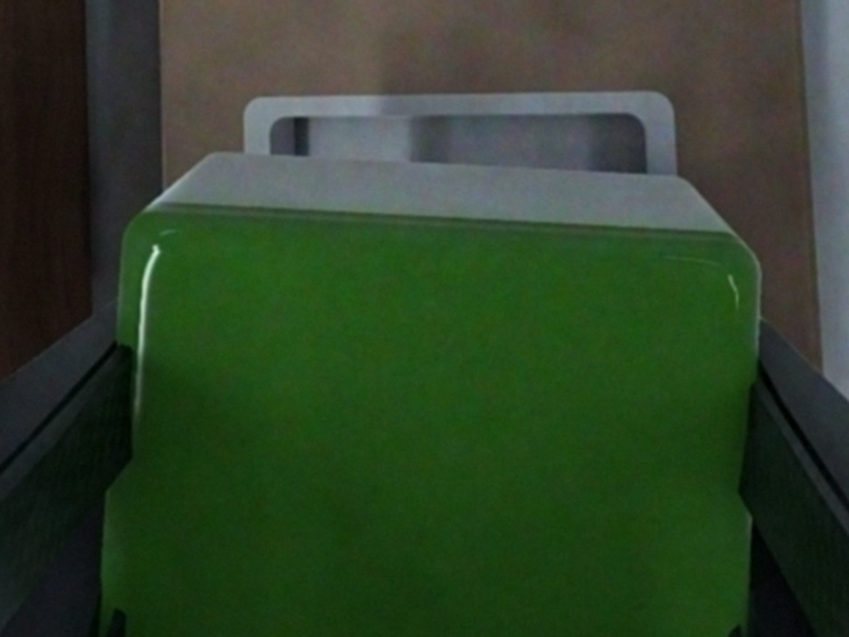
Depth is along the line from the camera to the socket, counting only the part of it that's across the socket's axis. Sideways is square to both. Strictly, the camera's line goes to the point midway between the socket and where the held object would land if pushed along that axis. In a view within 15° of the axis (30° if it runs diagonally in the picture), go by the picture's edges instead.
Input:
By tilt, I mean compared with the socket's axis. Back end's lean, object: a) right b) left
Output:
a
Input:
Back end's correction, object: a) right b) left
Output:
b
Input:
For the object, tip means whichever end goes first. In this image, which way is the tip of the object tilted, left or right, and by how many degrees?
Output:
Left, 9 degrees
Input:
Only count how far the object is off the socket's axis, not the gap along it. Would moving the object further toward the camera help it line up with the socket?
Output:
No
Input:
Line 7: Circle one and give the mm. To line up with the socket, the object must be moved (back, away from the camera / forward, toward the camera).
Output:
Back, away from the camera, 4 mm
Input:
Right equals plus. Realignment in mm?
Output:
-3 mm
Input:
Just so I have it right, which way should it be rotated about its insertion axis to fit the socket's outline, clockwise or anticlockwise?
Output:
Anticlockwise
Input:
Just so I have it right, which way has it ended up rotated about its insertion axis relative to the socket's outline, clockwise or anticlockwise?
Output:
Clockwise
